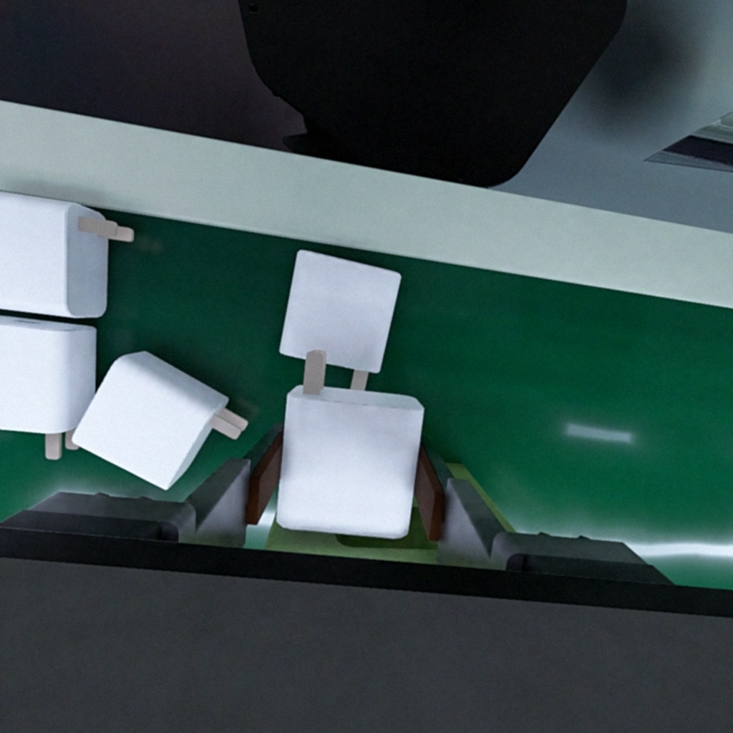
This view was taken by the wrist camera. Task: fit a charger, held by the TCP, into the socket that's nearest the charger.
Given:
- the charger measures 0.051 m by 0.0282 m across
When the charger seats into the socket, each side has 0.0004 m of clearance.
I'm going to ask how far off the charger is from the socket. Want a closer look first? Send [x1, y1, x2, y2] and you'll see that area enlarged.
[120, 230, 500, 610]
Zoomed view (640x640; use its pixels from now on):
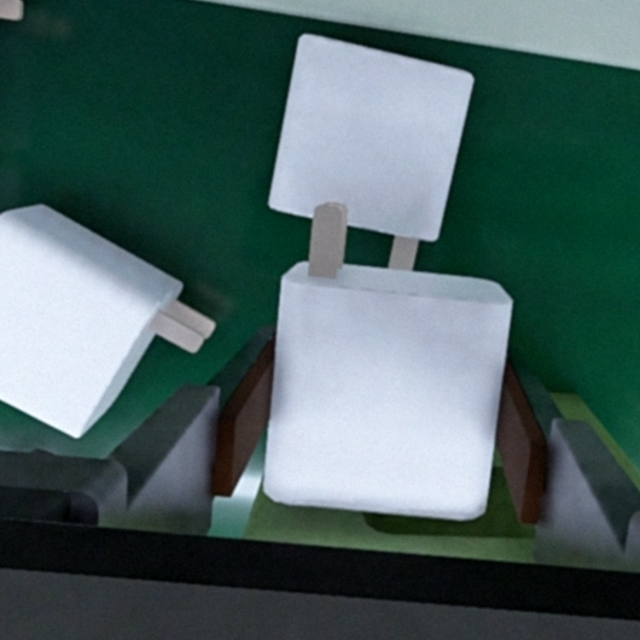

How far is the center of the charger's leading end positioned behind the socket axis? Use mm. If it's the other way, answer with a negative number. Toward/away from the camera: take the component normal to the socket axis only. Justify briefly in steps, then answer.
Leading end at (376, 480), socket at (469, 497)
Gap along the axis ≈ 3.0 mm
Pushed straight in, it lands at (375, 492)
Its miss has a component of 5.6 px toward the viewer
Scale that way ≈ 2.43 px/mm
Offset = 5.6 / 2.43 = 2.3 mm
Answer: -2.3

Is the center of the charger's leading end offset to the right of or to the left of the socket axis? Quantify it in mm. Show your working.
Leading end at (376, 480), socket at (469, 497)
Gap along the axis ≈ 3.0 mm
Pushed straight in, it lands at (375, 492)
Its miss has a component of 93.8 px to the left
Scale that way ≈ 4.13 px/mm
Offset = 93.8 / 4.13 = 22.7 mm
Answer: 22.7 mm left

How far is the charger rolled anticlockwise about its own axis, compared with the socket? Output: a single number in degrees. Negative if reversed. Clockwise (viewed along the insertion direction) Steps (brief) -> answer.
Across its leading end, its midline runs from (270, 470) to (481, 490)
Matched to the socket, that would run from (269, 473) to (480, 487)
So it's rolled about 3° clockwise
Answer: -3

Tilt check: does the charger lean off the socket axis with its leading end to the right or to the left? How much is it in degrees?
1° left

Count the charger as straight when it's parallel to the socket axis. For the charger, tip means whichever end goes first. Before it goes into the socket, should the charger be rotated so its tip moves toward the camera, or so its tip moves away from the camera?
It should be rotated so its tip moves away from the camera.

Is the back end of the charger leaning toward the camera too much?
No
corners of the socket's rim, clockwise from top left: (364, 461), (554, 468), (594, 540), (361, 534)
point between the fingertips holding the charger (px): (388, 368)
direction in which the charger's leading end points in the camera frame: [-0.11, 0.99, 0.09]
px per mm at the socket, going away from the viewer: 2.4
